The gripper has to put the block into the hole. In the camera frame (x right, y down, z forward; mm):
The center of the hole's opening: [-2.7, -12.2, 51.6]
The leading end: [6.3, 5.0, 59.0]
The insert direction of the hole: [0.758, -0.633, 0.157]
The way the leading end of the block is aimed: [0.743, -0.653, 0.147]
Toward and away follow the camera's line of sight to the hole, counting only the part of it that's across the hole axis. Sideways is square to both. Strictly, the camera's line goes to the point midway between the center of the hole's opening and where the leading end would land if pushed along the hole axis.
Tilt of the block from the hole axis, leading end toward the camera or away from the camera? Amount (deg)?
toward, 1 degree
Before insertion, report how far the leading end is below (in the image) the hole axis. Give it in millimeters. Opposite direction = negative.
19.2
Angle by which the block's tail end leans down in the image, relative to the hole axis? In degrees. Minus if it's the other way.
1
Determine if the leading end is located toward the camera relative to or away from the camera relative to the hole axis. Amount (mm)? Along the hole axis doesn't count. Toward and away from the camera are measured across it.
away, 7.4 mm
